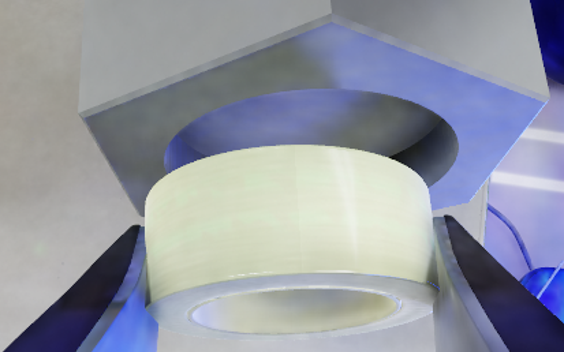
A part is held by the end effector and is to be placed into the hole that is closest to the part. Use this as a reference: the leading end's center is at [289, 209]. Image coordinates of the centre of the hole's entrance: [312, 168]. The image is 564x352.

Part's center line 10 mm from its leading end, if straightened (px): [293, 267]
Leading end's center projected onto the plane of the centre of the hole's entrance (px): [286, 158]
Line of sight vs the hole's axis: 64.7°

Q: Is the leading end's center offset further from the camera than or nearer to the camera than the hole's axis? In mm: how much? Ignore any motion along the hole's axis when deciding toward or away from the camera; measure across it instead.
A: 5 mm nearer
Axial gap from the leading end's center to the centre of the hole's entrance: 9 mm
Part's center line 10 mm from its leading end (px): [292, 267]
